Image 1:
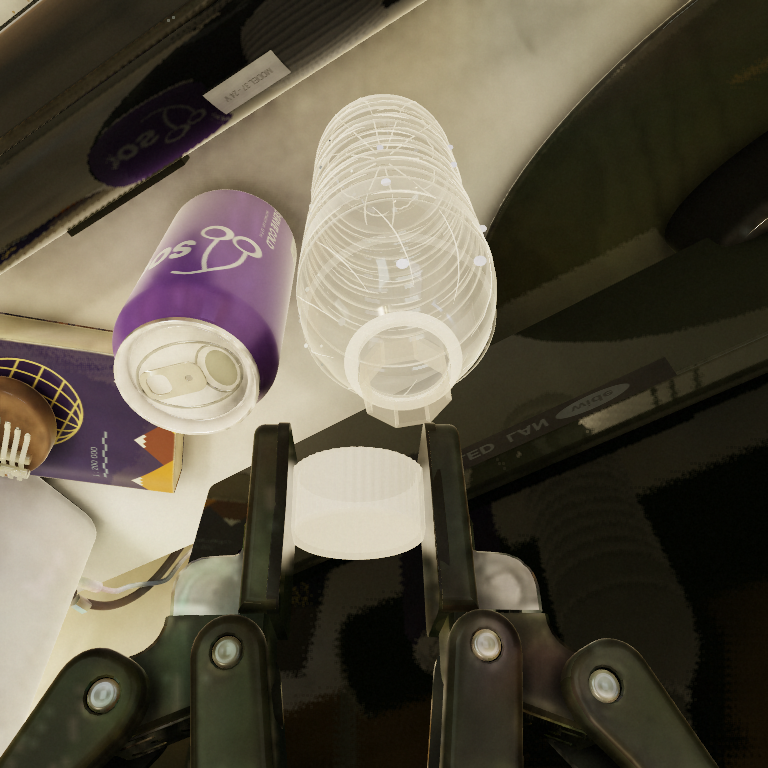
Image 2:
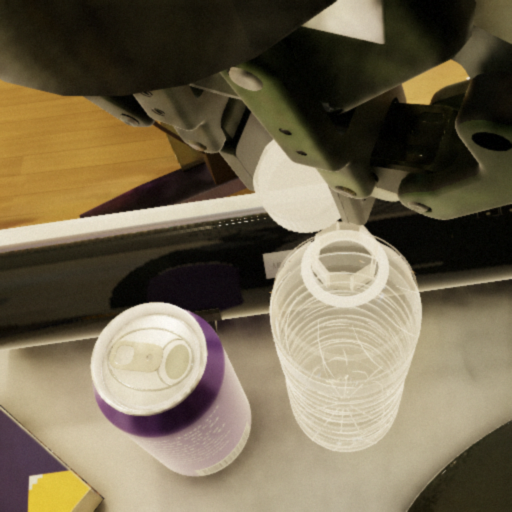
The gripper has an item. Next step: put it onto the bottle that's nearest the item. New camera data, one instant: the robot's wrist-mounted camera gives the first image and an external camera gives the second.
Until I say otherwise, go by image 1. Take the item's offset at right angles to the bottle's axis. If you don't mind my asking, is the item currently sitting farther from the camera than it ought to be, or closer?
closer
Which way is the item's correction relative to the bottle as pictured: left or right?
Right
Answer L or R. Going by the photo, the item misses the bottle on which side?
L
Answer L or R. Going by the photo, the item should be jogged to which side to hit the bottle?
R
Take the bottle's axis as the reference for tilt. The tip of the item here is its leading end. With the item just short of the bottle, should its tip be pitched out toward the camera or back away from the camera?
Back away from the camera
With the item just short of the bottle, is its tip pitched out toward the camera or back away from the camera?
Out toward the camera
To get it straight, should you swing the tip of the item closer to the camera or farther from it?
farther
